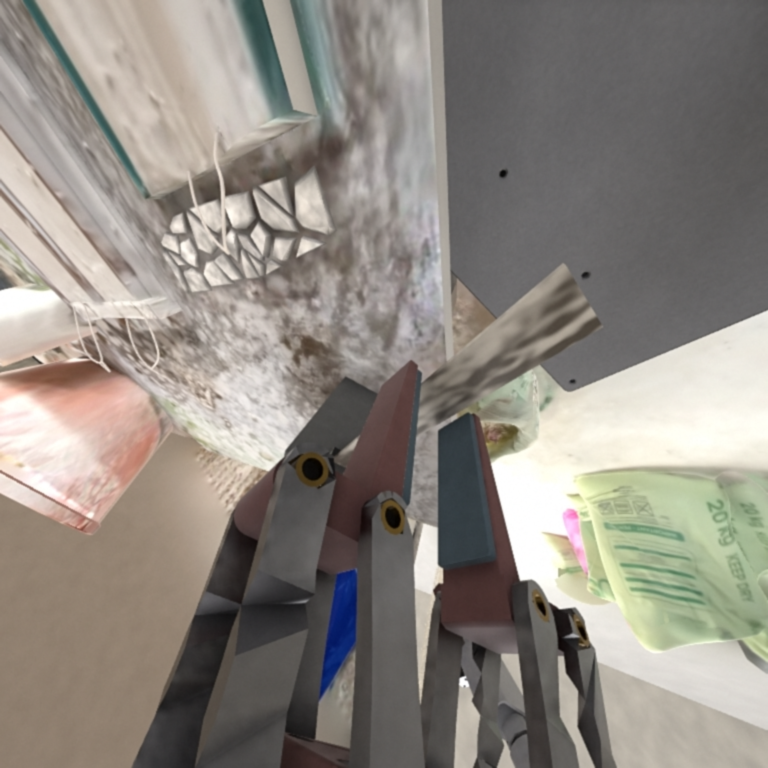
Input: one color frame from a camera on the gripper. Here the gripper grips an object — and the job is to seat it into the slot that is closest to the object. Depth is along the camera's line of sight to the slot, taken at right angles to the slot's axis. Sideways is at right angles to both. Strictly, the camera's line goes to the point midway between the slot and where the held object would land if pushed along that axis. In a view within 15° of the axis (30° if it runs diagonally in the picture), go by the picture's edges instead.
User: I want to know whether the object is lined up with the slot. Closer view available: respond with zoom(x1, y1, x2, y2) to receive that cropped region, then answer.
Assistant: zoom(270, 350, 460, 540)
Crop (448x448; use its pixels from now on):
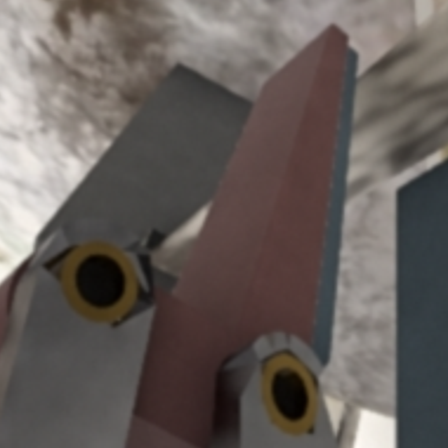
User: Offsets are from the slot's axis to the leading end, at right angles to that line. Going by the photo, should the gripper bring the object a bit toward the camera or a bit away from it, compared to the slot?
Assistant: A bit away from the camera, 7 mm.
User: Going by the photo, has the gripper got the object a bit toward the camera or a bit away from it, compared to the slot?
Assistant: A bit toward the camera, 7 mm.
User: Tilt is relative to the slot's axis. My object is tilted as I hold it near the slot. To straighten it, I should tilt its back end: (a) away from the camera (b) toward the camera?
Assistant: b
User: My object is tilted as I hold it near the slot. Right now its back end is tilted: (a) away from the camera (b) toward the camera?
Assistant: a
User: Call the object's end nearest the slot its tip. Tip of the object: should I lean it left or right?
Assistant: Right.
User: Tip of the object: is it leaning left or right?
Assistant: Left.
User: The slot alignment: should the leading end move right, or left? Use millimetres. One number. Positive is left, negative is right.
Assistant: -3
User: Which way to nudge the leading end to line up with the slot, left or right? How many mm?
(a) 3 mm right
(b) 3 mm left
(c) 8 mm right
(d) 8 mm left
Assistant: a
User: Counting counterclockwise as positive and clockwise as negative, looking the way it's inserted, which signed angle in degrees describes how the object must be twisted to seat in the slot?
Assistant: -28.4°
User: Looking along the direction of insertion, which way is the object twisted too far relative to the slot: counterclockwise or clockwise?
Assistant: counterclockwise
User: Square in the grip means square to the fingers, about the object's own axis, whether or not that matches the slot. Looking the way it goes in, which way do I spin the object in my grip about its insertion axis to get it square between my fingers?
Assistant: Clockwise
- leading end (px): [176, 274]
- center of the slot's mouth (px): [195, 263]
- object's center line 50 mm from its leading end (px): [302, 187]
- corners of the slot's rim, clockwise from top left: [152, 227], [248, 281], [239, 299], [141, 244]
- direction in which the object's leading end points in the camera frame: [-0.63, 0.56, 0.53]
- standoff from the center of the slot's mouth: 2 mm
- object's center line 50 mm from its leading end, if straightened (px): [228, 174]
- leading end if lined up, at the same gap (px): [197, 259]
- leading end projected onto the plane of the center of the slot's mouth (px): [174, 278]
